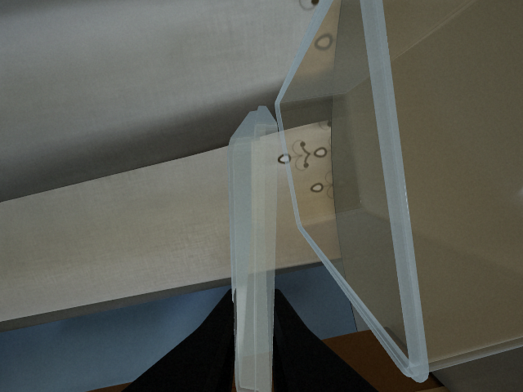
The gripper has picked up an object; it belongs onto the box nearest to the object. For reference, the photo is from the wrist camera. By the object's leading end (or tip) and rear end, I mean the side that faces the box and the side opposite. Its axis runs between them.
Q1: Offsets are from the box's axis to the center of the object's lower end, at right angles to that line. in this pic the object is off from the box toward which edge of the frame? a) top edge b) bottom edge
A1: b

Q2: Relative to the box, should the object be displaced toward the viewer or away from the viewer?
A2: Toward the viewer

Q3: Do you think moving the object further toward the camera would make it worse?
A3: No

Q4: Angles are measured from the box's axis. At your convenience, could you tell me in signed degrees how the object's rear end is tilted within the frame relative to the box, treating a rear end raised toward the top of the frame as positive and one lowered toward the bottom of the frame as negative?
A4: +11.7°
